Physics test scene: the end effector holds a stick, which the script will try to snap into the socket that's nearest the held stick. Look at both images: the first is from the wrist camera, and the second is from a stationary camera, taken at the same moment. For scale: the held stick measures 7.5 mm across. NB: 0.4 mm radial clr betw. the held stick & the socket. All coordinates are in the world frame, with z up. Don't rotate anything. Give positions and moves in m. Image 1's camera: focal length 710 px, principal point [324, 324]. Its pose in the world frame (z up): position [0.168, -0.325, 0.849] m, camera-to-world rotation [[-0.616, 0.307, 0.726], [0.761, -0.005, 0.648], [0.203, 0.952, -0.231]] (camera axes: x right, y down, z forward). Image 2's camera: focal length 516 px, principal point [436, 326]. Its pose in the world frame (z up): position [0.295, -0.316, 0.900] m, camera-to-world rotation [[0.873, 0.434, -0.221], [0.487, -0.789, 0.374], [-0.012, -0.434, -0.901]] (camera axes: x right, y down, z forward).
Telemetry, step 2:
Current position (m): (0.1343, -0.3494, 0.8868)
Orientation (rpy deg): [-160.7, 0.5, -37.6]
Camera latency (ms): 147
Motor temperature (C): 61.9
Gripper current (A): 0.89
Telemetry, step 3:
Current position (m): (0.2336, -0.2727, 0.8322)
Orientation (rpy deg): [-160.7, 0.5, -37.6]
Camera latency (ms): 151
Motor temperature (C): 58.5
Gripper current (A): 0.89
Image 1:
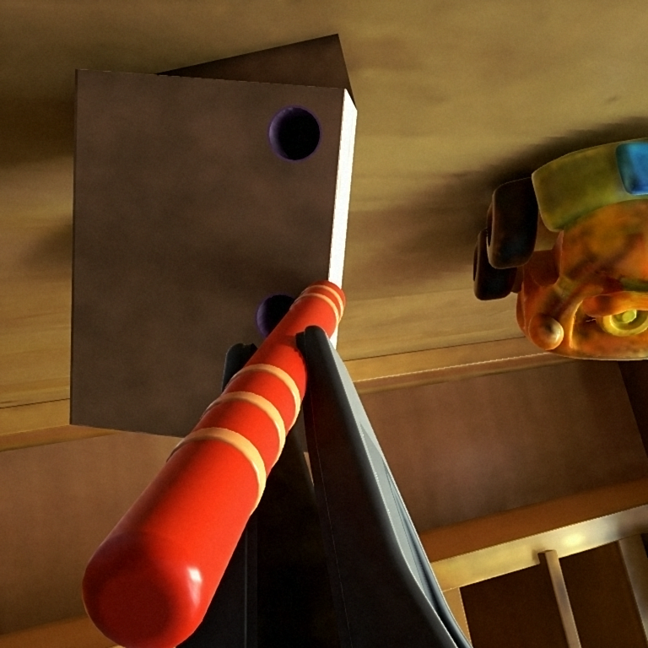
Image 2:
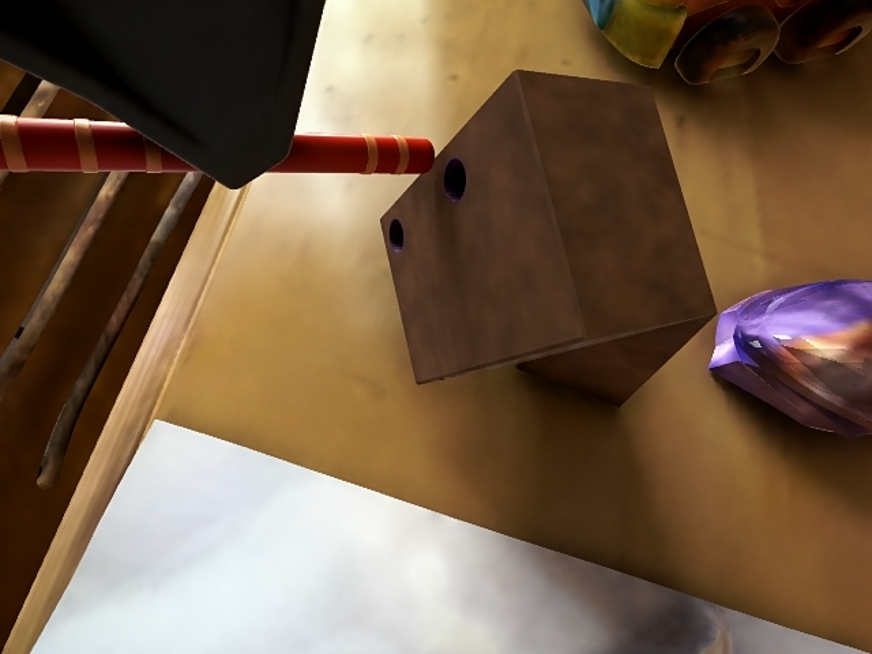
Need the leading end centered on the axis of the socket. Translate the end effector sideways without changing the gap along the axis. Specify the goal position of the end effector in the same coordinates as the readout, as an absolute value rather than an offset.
(0.2406, -0.2778, 0.8337)
